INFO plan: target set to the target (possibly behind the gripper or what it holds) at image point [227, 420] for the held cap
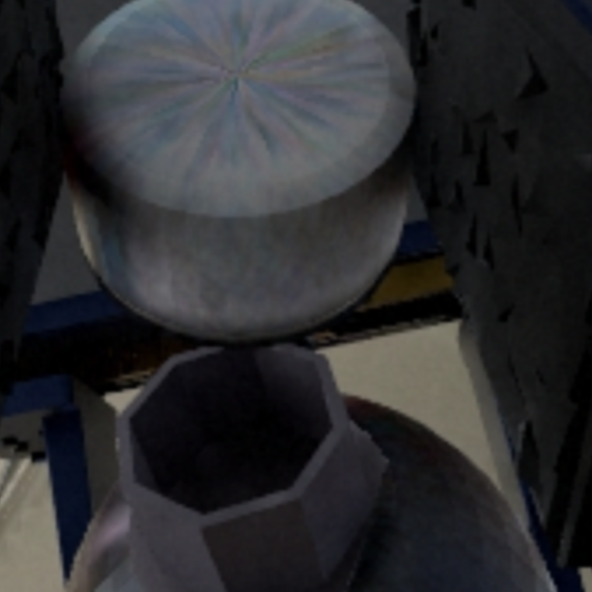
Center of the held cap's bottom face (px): (240, 212)
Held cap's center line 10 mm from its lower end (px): (237, 142)
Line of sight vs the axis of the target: 43°
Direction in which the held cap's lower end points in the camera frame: [0.03, 0.66, 0.75]
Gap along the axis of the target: 22.1 mm
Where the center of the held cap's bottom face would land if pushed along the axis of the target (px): (283, 365)
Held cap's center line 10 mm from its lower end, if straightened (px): (217, 129)
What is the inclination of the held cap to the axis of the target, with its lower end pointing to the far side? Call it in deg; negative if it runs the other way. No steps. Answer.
15
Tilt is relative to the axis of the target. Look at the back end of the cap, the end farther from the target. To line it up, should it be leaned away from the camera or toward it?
Away
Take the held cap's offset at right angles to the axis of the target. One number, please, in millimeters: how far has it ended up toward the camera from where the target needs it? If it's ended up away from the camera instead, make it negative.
-5.3 mm
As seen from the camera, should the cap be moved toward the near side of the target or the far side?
near
